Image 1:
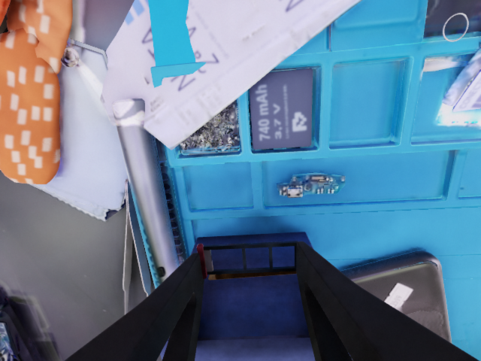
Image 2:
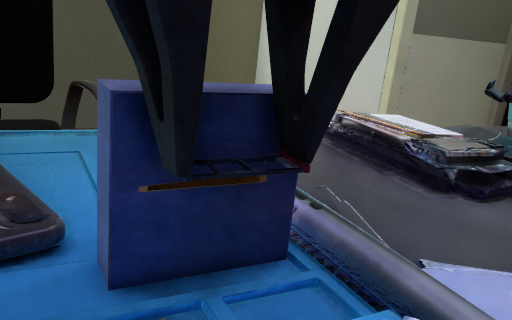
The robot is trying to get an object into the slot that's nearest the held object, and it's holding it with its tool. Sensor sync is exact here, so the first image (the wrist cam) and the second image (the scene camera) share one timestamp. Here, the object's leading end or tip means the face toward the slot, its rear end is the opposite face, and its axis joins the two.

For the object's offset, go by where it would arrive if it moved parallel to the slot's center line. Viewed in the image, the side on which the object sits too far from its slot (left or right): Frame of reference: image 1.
Left

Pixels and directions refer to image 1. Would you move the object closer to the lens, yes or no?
No

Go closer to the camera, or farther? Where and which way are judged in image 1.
Farther.
